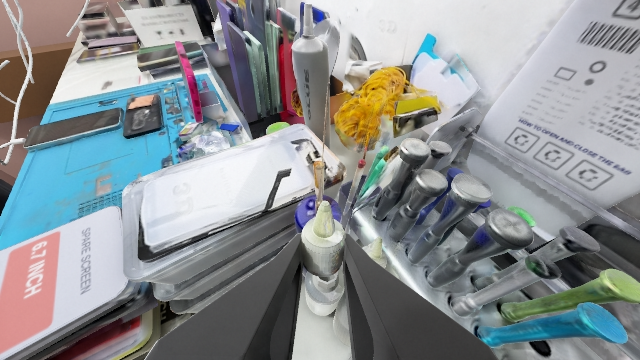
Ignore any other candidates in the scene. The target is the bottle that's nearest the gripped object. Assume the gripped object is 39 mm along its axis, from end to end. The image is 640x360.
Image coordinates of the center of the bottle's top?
(326, 271)

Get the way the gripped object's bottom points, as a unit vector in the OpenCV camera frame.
[-0.01, 0.85, 0.53]

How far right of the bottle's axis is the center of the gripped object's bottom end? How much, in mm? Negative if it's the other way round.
-4

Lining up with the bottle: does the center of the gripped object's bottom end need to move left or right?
right

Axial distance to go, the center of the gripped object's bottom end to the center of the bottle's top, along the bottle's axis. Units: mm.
Hard to tell at this size: roughly 43 to 61 mm. A closer look would help.

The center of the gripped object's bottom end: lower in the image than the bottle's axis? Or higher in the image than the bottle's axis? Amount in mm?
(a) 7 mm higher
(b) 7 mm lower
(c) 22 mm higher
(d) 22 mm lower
b

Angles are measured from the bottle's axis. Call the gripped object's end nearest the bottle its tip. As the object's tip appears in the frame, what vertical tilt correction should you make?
Tip tilted up

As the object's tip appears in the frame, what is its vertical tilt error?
Tip tilted down

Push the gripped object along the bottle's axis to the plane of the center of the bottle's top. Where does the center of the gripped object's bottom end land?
(321, 281)

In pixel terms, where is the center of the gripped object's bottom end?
(322, 258)
